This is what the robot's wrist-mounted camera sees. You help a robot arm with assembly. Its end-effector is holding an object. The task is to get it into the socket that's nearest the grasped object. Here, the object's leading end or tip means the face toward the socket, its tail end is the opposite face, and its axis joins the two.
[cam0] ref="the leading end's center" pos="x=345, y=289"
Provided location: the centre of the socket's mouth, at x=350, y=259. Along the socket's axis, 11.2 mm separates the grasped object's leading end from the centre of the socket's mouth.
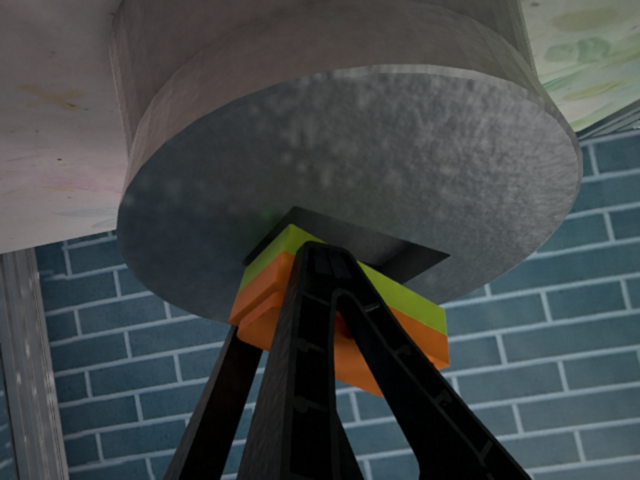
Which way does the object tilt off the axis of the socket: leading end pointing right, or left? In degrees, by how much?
13° right
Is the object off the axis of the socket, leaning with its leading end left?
No
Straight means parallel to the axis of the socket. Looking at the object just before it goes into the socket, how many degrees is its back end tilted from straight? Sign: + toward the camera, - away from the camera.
+11°
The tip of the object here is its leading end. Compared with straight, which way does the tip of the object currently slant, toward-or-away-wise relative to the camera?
Away from the camera
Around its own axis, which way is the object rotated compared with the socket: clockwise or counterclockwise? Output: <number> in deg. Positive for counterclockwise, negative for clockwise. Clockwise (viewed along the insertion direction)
0
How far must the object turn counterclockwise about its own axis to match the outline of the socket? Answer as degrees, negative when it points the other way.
0
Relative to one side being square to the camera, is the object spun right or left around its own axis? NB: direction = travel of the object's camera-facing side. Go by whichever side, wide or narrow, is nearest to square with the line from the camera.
Right
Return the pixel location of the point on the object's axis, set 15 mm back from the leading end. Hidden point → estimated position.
x=341, y=329
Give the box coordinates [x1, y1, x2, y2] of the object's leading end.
[244, 222, 445, 337]
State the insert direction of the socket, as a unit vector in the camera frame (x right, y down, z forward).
[-0.11, -0.84, 0.53]
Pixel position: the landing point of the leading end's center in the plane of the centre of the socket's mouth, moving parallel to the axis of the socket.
x=341, y=261
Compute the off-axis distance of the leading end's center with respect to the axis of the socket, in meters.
0.0034
